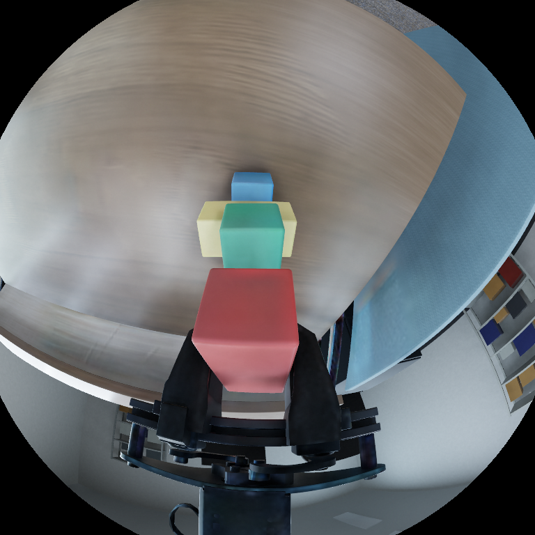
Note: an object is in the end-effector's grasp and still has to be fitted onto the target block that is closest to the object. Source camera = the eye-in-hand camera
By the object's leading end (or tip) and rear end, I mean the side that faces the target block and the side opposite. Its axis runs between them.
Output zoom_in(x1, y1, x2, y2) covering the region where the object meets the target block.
zoom_in(120, 190, 350, 420)
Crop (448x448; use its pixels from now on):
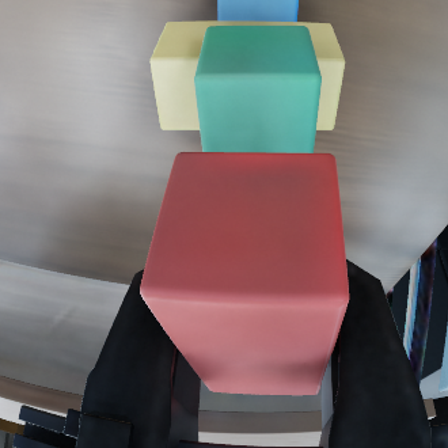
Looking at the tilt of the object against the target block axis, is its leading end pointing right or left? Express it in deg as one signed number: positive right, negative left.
4.5
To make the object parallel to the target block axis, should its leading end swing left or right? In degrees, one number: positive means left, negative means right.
4.5
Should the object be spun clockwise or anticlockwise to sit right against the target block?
clockwise
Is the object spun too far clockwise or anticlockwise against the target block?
anticlockwise
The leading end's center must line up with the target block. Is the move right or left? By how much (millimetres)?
left, 0.4 mm
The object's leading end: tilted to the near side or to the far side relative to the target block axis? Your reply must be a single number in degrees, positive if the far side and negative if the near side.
-0.8
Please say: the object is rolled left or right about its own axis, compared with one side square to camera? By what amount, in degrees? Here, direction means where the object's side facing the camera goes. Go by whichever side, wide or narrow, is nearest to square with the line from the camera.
left, 4.7°
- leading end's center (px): (262, 244)
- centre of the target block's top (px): (258, 171)
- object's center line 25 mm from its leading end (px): (256, 344)
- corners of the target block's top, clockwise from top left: (192, 77), (324, 76), (304, 234), (214, 236)
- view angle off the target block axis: 45.3°
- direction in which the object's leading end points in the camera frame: [0.01, -0.68, 0.73]
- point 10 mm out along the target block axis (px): (259, 198)
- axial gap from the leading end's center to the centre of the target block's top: 24.4 mm
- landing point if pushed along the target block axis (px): (259, 171)
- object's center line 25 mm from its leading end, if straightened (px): (266, 344)
